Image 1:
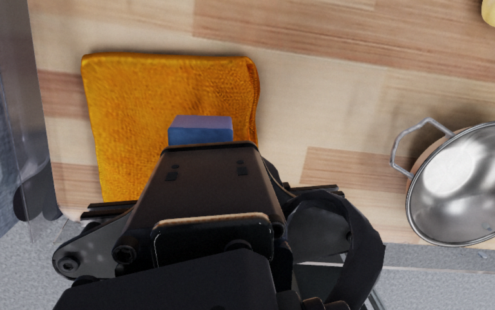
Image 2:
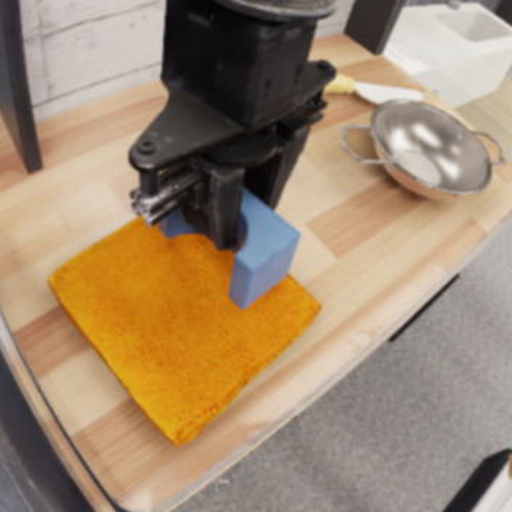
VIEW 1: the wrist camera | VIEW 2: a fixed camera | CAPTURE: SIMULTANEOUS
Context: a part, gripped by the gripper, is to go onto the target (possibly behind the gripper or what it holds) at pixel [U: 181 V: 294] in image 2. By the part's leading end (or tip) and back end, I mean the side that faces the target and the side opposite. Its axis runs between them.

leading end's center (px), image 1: (203, 165)
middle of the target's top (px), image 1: (174, 145)
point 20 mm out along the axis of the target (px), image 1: (168, 158)
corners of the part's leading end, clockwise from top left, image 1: (175, 114), (231, 115), (228, 210), (178, 211)
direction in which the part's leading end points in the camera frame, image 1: [-0.10, -0.33, 0.94]
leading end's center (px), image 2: (221, 252)
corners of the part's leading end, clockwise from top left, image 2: (156, 229), (205, 201), (289, 275), (240, 312)
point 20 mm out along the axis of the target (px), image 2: (182, 273)
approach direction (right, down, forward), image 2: [-0.26, 0.55, 0.80]
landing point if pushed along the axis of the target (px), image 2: (217, 276)
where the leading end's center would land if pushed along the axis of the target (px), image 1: (206, 150)
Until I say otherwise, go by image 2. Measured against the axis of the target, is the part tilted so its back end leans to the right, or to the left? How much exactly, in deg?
2 deg left
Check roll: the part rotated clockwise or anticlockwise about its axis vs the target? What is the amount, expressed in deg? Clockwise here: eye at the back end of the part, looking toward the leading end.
2 deg clockwise
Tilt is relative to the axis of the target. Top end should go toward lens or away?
toward
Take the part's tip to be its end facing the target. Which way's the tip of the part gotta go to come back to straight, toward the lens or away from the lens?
Away
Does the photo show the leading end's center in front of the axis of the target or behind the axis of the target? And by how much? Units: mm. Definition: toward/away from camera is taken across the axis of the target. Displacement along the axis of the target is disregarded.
12 mm behind
